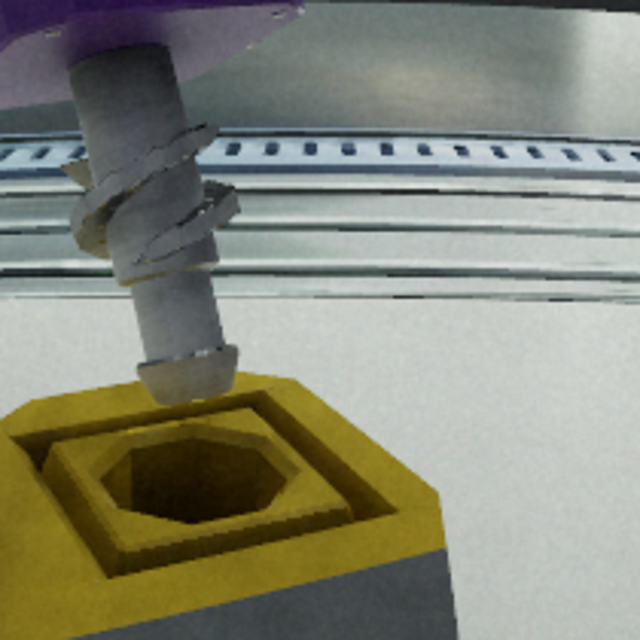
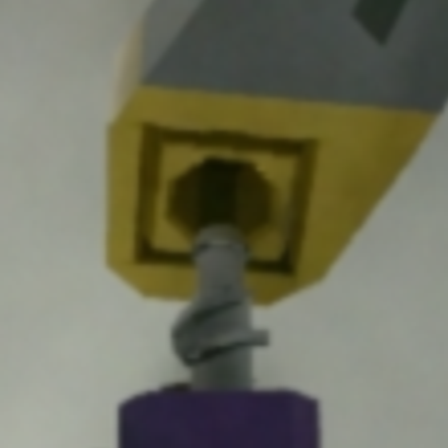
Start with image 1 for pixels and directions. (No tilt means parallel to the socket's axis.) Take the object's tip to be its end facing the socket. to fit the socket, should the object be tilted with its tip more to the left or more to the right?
left
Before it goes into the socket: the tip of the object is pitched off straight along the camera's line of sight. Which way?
Toward the lens
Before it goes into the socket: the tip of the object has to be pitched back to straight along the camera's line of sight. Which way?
Away from the lens
